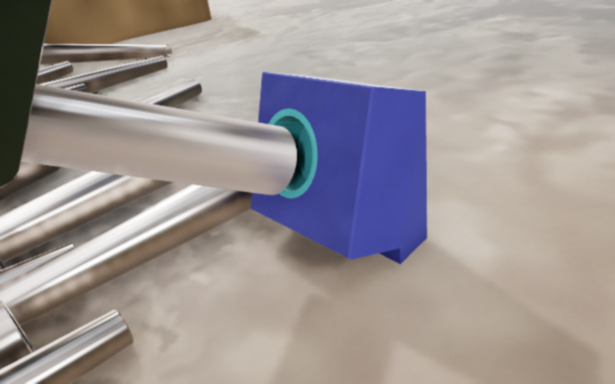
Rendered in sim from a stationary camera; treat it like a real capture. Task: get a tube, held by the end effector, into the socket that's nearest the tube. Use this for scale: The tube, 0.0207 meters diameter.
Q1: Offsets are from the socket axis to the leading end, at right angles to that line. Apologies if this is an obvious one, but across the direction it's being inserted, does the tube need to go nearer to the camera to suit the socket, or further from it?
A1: nearer
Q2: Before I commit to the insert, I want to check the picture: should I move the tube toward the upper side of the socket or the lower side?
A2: Move it toward the upper side in the picture.
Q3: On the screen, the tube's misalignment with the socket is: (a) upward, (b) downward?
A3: (b) downward
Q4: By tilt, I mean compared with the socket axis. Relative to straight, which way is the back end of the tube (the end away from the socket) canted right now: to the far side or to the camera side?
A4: Camera side
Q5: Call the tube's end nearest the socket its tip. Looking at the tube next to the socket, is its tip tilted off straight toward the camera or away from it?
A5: Its tip is tilted off away from the camera.
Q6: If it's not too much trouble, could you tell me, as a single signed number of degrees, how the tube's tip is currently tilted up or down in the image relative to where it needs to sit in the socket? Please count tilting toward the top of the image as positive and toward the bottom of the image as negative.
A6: -9°
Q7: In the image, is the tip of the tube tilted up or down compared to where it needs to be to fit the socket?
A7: down
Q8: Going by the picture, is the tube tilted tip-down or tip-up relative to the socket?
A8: tip-down
